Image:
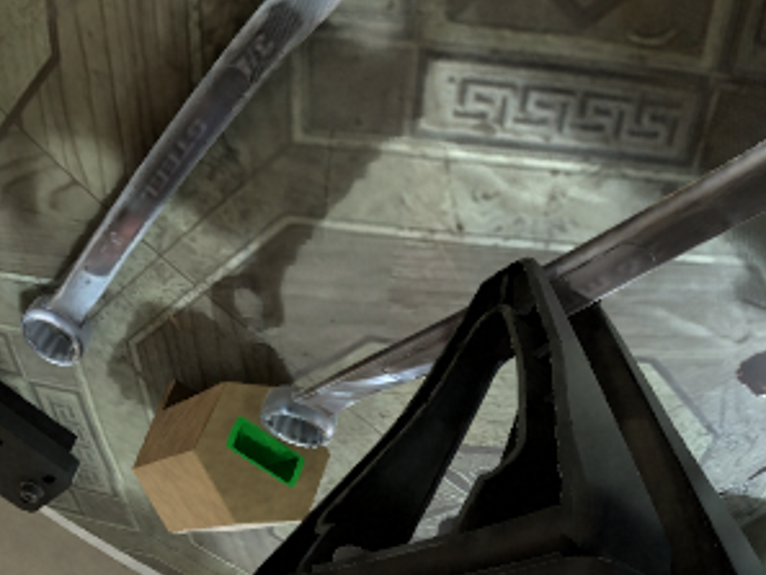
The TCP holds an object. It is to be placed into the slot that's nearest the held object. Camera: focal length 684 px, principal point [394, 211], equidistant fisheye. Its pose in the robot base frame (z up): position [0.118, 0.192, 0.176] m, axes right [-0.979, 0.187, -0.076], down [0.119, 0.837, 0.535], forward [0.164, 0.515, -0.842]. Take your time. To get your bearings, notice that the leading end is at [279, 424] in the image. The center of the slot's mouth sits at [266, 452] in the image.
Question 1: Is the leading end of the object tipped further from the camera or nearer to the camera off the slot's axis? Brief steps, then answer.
If it were straight, the object would be seen about 36° from end-on
It's seen about 33° from end-on
Its tail end leans 36 - 33 = 3° nearer to the camera, so its leading end points further from the camera
So: Further
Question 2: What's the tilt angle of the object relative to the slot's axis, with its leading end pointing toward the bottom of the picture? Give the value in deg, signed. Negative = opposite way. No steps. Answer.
+2
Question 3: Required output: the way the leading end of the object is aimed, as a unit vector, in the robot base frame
[0.77, 0.58, -0.25]
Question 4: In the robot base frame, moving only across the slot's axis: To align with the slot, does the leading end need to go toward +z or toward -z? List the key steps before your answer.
Move toward the bottom of the picture ≈ 7.5 mm, along [-0.26, 0.69, 0.67]
Move further from the camera ≈ -0.7 mm, along [-0.52, 0.48, -0.70]
z: 7.5 × 0.67 + -0.7 × -0.7 = 5.5 mm
So: +z
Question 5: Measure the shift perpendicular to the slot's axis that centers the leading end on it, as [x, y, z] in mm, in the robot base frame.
[-1.6, 4.8, 5.6]
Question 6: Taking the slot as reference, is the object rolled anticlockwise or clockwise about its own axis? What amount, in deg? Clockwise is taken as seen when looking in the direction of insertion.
Anticlockwise, 4°
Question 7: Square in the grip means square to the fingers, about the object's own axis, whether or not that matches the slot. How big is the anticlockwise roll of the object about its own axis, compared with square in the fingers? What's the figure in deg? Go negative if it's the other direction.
+3
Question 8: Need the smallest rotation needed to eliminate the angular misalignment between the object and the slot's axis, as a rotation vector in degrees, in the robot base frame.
[0, -1, -3]
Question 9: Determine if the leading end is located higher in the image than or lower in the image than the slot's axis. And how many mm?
Higher, 7.5 mm
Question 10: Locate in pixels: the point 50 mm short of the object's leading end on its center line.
[374, 384]
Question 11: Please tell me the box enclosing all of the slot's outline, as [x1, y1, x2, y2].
[231, 420, 299, 484]
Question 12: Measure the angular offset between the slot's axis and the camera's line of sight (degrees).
34°
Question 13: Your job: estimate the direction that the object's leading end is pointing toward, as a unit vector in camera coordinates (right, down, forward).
[-0.63, 0.44, 0.64]
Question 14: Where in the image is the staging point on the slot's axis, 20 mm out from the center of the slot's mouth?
[301, 442]
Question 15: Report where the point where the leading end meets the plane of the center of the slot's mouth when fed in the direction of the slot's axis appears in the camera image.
[261, 431]
